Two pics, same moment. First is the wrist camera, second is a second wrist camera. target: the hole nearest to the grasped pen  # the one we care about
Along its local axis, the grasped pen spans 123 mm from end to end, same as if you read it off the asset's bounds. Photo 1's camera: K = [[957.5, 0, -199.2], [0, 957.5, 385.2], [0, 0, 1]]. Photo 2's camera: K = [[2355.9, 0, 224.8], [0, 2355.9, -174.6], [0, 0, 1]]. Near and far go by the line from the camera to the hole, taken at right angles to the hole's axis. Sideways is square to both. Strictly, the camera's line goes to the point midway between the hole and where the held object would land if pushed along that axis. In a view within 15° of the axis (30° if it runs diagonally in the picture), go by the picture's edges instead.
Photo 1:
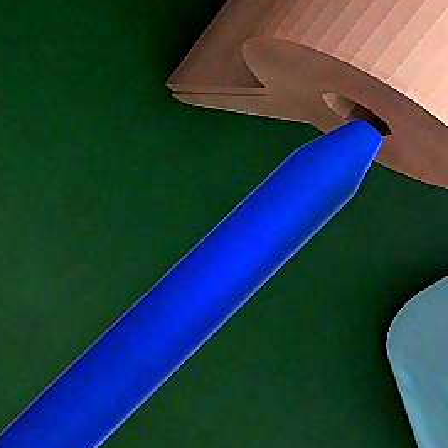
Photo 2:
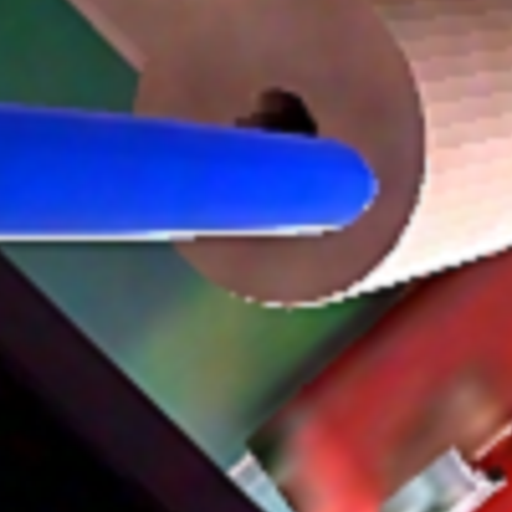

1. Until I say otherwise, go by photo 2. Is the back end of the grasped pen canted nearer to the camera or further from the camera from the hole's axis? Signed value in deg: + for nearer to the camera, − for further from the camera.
3
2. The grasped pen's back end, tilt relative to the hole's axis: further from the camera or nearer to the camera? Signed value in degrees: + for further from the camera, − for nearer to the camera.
-3
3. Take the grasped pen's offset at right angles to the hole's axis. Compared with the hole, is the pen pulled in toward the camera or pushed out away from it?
Pulled in
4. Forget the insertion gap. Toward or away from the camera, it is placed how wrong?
Too much toward the camera
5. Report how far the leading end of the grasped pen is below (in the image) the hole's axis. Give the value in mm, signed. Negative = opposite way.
5.0
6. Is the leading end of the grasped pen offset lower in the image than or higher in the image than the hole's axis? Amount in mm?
5.0 mm lower
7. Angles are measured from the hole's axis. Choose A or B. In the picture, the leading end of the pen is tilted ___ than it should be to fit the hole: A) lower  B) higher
A
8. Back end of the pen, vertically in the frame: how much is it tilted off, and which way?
6°, up
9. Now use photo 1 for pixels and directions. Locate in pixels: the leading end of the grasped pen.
(368, 129)
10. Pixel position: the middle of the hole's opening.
(356, 114)
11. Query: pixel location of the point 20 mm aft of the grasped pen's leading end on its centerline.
(201, 291)
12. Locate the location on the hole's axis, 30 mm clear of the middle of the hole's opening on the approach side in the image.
(160, 354)
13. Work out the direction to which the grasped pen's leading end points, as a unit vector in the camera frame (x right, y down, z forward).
[0.64, -0.71, -0.28]
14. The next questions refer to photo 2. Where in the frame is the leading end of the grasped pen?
(358, 185)
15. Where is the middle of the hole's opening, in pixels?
(274, 135)
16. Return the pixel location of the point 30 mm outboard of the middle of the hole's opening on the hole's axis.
(53, 173)
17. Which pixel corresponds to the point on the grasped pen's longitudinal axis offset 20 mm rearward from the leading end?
(227, 180)
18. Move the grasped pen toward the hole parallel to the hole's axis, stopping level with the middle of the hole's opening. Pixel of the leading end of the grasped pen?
(375, 181)
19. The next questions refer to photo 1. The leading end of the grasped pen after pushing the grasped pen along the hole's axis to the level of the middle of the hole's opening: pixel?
(390, 102)
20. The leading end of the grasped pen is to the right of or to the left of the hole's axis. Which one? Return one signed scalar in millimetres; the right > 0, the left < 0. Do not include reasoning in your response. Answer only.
1.7
